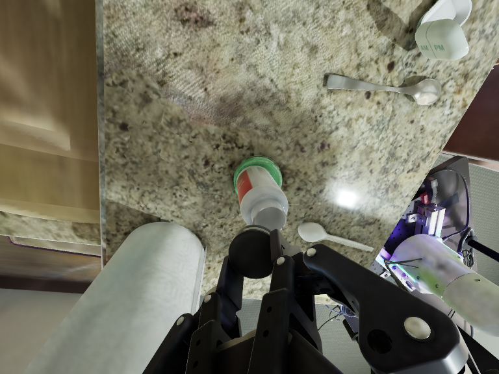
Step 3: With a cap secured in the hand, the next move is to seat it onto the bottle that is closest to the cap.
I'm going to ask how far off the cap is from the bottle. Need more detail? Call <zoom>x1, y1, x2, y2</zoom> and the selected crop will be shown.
<zoom>220, 180, 340, 300</zoom>
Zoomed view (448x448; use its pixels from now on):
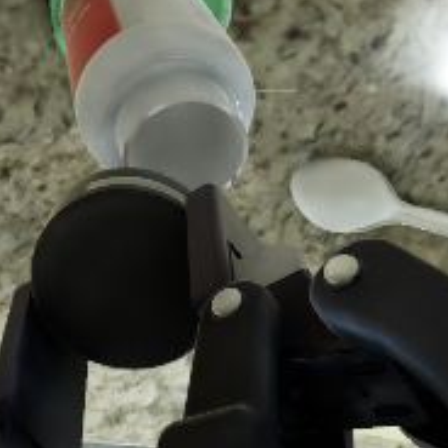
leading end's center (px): (131, 251)
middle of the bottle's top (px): (186, 154)
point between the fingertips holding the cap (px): (137, 264)
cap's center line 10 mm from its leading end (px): (127, 274)
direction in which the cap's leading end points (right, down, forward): [0.12, -0.17, 0.98]
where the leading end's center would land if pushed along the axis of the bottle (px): (119, 195)
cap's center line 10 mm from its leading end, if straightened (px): (138, 283)

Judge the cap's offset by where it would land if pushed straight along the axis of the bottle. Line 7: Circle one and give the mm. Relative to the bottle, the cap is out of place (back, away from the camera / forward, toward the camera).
Back, away from the camera, 6.0 mm

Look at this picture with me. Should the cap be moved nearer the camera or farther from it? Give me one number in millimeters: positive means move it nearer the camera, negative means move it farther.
+6.0 mm

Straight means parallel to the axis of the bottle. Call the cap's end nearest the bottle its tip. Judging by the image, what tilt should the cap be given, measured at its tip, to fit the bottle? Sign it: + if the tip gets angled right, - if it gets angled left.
-9.7°

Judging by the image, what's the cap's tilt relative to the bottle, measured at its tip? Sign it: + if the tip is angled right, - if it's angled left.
9.7°

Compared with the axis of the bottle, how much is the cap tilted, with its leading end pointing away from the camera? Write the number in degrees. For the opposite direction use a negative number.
15.7

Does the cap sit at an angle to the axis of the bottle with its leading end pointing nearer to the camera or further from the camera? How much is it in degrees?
further, 15.7°
